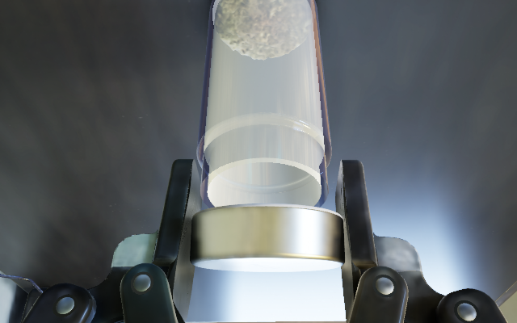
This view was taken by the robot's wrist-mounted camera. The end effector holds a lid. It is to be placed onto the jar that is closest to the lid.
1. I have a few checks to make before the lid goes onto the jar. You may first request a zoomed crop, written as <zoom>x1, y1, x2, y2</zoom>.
<zoom>180, 70, 410, 300</zoom>
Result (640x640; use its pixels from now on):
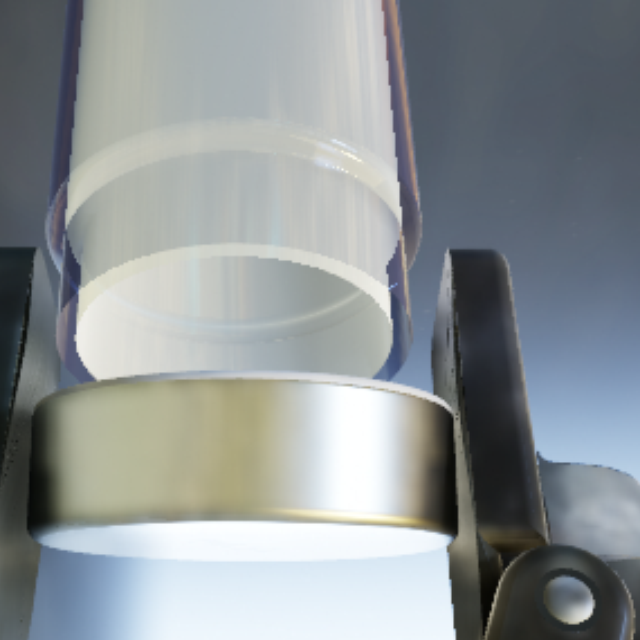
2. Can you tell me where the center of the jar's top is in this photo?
(233, 256)
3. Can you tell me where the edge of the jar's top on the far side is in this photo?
(234, 350)
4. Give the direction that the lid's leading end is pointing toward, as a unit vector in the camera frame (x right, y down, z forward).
[0.01, -0.95, 0.30]
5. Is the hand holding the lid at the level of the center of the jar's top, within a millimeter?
No
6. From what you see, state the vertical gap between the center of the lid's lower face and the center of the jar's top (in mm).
21
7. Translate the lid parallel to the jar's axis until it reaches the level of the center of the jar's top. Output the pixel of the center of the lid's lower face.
(241, 255)
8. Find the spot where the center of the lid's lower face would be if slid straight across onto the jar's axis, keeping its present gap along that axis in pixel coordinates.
(234, 415)
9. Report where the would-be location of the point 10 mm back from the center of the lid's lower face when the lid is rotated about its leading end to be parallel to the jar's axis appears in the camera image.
(243, 500)
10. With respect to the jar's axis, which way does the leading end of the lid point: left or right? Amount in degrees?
0.6° right
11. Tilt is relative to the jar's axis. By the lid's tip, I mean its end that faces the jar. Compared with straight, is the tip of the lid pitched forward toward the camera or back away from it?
The tip is pitched forward toward the camera.
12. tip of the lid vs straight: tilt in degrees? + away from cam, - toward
-17.4°
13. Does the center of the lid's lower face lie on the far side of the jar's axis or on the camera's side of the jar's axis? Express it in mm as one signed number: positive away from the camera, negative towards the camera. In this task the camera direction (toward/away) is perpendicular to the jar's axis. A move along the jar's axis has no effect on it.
0
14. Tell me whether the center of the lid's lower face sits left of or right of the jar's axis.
Right
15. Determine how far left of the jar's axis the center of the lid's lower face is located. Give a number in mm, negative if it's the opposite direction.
-1
